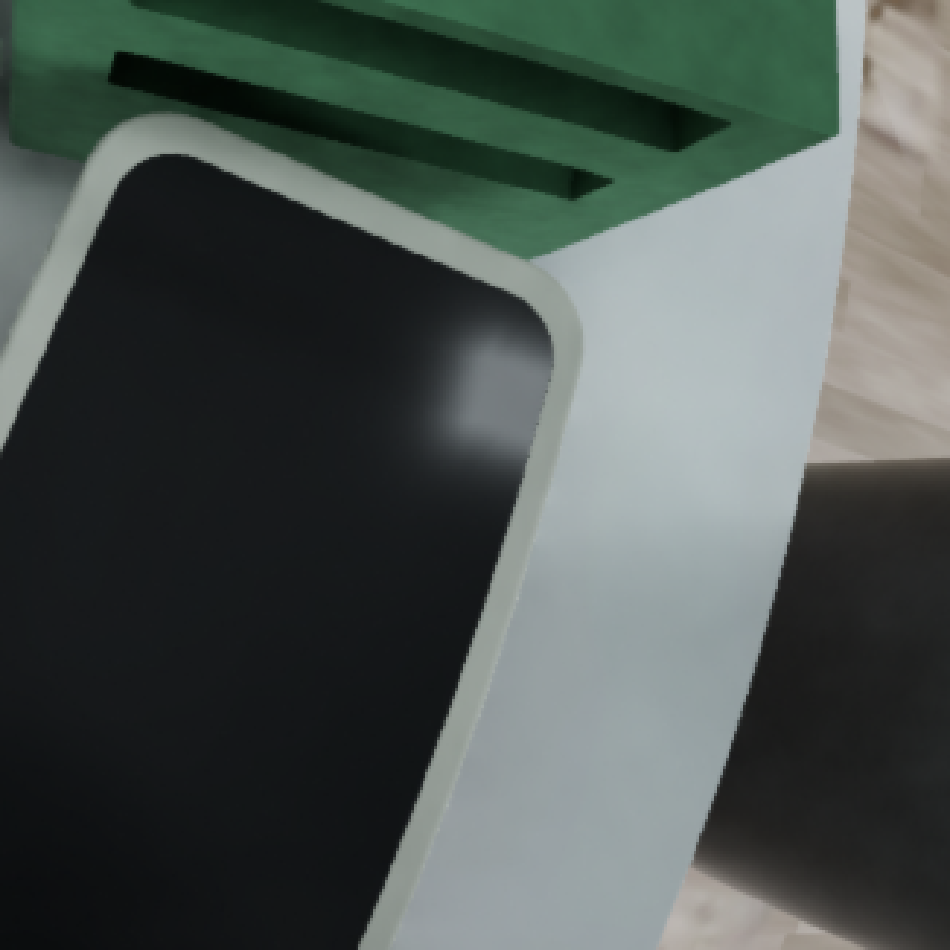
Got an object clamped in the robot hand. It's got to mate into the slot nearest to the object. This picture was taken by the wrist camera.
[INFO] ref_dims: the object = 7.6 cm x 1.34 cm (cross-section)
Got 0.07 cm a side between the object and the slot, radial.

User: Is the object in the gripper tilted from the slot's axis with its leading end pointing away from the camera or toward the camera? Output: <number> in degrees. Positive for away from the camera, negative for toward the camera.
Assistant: +8

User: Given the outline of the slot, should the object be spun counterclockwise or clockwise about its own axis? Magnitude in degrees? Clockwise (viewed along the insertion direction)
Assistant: 0 degrees

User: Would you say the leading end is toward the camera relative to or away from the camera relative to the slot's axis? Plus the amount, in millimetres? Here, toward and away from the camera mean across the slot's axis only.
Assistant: 0 mm

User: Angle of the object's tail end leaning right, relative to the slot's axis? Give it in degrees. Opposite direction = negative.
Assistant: -8

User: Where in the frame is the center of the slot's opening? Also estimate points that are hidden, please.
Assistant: x=367, y=131

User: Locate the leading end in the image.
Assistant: x=358, y=205

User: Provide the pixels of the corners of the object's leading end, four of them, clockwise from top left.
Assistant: x=164, y=100, x=566, y=275, x=526, y=296, x=150, y=134

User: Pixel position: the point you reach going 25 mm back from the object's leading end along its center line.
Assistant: x=303, y=365

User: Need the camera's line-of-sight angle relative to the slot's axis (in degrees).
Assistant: 71

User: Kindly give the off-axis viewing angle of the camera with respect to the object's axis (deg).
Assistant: 67

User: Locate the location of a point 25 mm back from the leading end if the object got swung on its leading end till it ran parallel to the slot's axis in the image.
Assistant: x=329, y=375

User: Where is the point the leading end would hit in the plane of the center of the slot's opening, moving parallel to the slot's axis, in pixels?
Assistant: x=370, y=132
